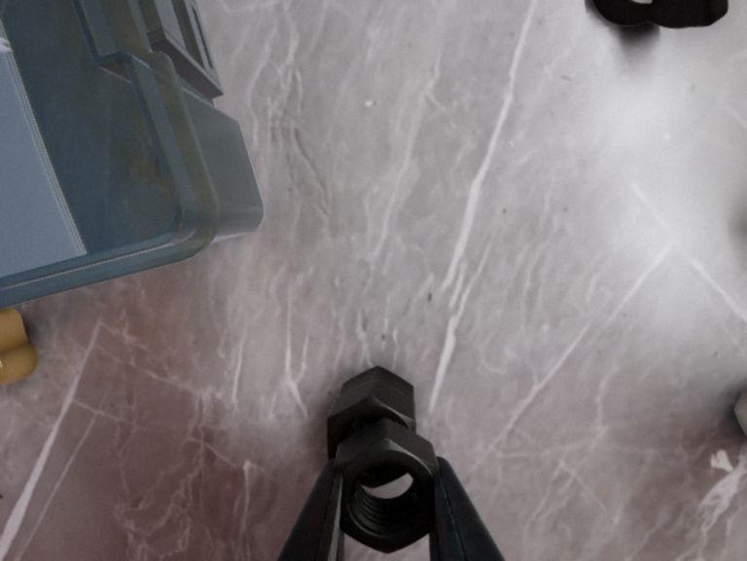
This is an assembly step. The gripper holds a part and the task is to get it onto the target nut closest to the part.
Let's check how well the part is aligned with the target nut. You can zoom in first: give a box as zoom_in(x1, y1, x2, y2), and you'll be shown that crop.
zoom_in(310, 330, 510, 530)
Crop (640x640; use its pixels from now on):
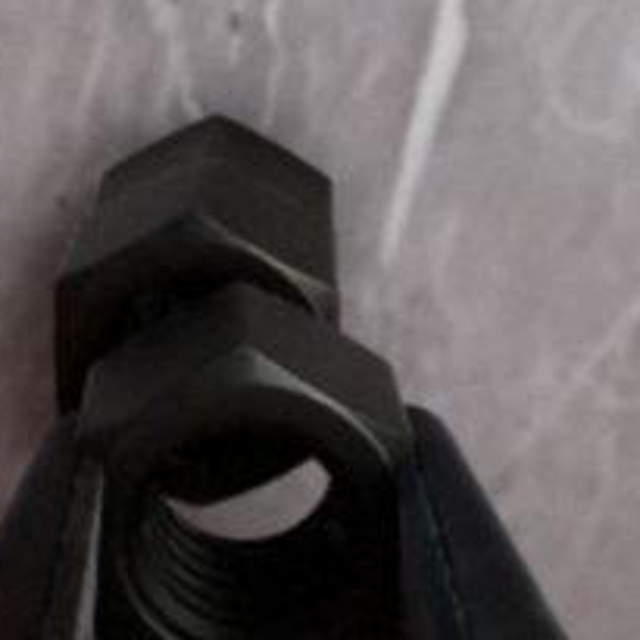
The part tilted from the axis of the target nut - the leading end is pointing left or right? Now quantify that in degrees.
left, 4°
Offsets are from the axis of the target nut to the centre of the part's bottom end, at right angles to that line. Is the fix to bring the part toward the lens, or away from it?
Toward the lens, 3.0 mm.
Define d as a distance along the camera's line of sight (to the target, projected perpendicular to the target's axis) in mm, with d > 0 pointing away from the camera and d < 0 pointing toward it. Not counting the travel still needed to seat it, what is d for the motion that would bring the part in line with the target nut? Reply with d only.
-3.0
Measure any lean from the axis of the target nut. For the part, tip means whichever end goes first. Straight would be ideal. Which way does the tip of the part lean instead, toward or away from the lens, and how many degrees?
Away from the lens, 6°
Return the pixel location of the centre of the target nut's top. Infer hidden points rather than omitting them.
x=194, y=369
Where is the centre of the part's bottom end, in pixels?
x=242, y=442
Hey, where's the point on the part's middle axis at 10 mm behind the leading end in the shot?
x=244, y=517
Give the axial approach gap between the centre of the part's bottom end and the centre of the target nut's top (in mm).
4.1 mm
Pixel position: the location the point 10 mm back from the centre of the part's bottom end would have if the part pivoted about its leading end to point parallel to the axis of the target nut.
x=234, y=530
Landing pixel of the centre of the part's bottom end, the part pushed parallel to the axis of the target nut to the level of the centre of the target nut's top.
x=244, y=410
